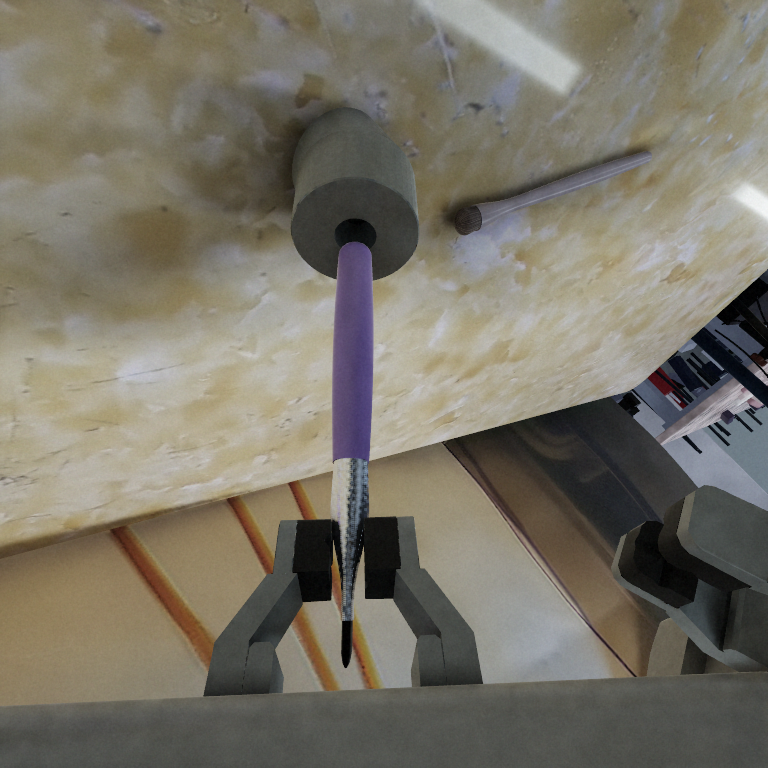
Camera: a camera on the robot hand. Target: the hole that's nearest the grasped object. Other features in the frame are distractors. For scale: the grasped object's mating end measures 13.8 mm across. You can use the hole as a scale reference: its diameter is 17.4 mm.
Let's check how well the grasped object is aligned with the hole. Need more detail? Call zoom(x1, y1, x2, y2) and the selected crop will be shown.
zoom(290, 160, 470, 340)
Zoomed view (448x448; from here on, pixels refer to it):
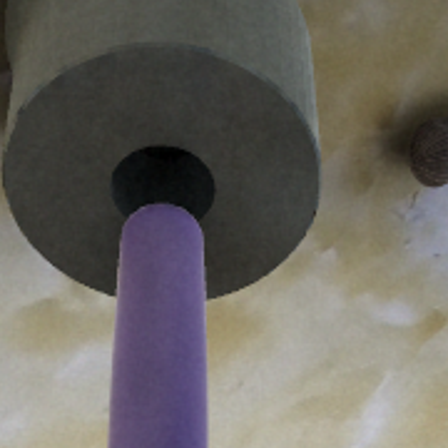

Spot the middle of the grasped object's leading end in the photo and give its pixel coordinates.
x=162, y=215

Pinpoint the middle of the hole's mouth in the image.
x=162, y=189

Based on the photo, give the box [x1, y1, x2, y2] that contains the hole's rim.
[110, 145, 215, 231]

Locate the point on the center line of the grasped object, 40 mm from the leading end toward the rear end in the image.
x=158, y=434

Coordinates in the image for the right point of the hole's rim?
x=215, y=192

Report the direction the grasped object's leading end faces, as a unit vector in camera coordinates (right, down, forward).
[-0.01, -0.91, 0.42]

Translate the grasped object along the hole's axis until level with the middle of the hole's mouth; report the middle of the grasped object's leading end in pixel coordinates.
x=163, y=167

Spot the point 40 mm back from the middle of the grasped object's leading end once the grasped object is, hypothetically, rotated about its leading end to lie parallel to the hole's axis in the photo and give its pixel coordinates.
x=157, y=408

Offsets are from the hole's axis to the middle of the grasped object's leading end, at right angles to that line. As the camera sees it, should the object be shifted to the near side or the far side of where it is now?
the far side

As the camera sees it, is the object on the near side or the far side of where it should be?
the near side

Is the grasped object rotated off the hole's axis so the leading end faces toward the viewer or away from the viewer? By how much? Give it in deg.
Toward, 9 degrees
